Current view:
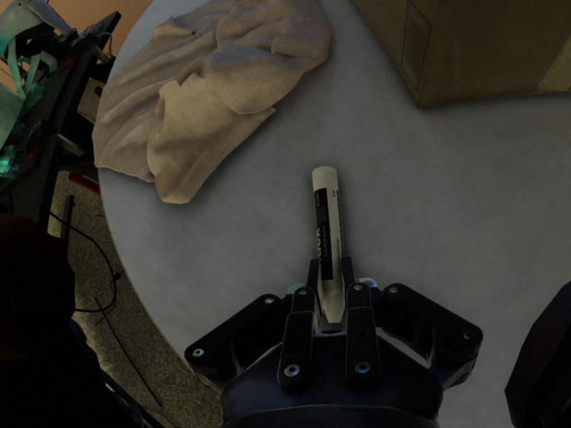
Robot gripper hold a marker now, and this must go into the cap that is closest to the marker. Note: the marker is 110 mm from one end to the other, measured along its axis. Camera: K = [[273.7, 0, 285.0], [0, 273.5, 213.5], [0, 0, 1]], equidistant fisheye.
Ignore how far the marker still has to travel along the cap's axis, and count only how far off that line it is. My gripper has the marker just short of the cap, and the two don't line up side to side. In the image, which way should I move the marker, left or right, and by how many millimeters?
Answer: Left, 2 mm
